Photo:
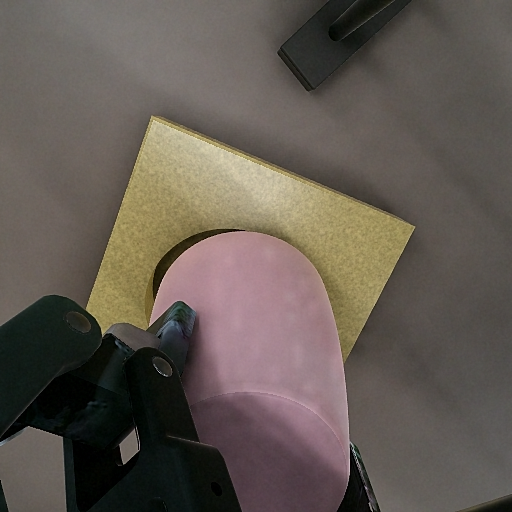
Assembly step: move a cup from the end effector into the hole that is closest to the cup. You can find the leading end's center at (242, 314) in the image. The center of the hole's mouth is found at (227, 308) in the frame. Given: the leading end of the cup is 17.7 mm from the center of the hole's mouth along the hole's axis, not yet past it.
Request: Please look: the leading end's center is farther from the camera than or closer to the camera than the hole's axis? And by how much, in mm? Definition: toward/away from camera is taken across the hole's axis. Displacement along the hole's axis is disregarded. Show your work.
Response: Leading end at (242, 314), hole at (227, 308)
Gap along the axis ≈ 17.7 mm
Pushed straight in, it lands at (241, 300)
Its miss has a component of 7.3 px closer to the camera
Scale that way ≈ 1.82 px/mm
Offset = 7.3 / 1.82 = 4.0 mm
Answer: Closer, 4.0 mm

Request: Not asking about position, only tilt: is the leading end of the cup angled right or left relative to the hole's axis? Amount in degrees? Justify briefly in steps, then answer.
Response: Leading end at (242, 314)
50 mm back along its center line: (243, 369)
If it were straight, that would be at (245, 370)
The difference has a component of 2.3 px left
At about 2.74 px/mm, that's 2.3 / 2.74 = 0.8 mm
Its back end leans asin(0.8 / 50) = 1° that way, so its leading end points right
Answer: Right, 1°

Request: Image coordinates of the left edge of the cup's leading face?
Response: (155, 316)

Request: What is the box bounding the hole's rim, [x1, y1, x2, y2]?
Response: [144, 228, 307, 379]

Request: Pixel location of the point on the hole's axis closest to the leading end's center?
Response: (227, 322)
